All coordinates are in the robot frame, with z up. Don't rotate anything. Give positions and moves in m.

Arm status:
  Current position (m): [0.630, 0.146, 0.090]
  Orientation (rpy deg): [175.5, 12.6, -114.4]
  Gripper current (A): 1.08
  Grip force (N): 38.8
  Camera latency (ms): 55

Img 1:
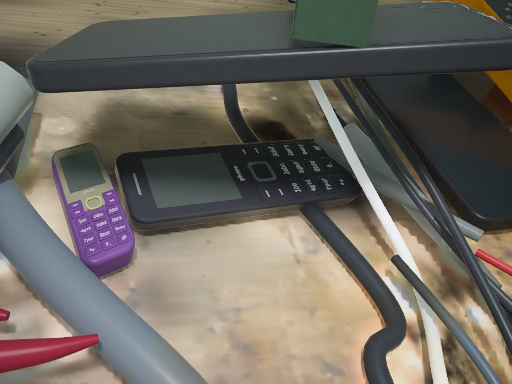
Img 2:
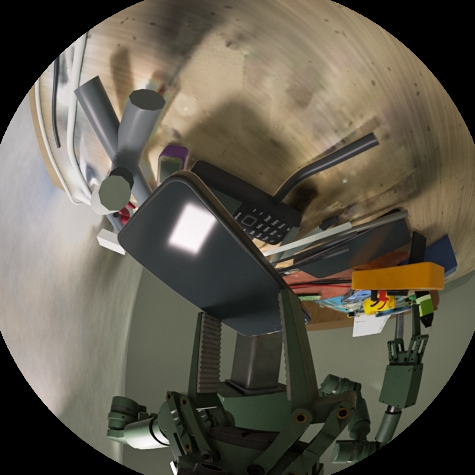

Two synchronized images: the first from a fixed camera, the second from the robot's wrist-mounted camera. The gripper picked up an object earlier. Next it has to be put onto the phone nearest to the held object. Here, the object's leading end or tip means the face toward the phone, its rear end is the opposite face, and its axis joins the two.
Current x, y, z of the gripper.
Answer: [0.630, 0.146, 0.090]
